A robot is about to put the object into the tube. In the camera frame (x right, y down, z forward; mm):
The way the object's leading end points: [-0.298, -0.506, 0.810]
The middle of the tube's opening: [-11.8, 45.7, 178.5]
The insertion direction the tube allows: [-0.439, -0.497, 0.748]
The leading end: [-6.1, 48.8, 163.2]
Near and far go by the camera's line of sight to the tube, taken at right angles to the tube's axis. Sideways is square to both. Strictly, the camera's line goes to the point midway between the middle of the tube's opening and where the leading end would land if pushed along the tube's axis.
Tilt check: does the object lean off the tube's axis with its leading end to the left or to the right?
right

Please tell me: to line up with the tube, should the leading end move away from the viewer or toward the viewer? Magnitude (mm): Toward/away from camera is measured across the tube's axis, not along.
5.9 mm away

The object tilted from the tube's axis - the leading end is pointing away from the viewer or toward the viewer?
away
